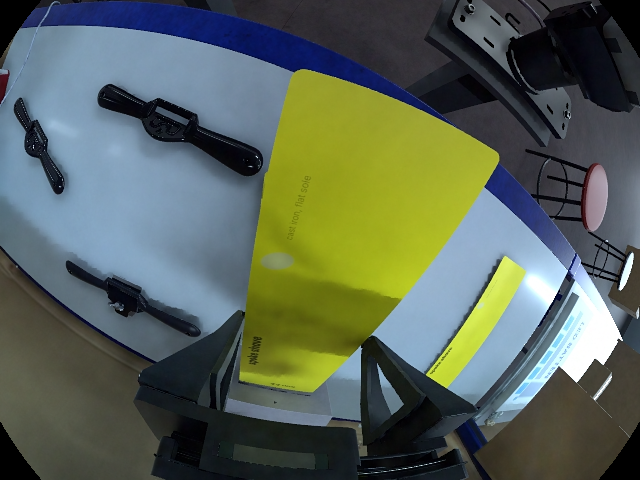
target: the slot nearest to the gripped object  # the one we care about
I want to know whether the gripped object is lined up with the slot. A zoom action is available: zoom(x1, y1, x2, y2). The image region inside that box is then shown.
zoom(130, 120, 440, 430)
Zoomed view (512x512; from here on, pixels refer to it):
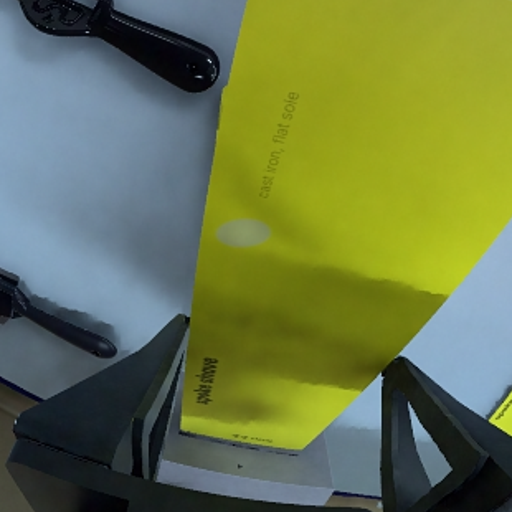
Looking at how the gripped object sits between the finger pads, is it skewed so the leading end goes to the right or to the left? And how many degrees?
0°
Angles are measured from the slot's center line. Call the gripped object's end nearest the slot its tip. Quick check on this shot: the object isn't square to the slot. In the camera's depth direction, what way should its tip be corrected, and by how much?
Toward the camera, 24°
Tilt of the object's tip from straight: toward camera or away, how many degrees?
Away, 24°
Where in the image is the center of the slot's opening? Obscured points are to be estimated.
[240, 445]
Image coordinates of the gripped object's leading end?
[241, 441]
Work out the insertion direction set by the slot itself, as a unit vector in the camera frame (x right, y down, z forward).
[-0.33, 0.91, 0.24]
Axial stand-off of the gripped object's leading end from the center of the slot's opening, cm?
0.37 cm
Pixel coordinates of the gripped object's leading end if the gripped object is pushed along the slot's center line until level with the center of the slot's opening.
[240, 445]
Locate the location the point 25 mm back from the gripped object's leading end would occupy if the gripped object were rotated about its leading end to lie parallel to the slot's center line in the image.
[251, 415]
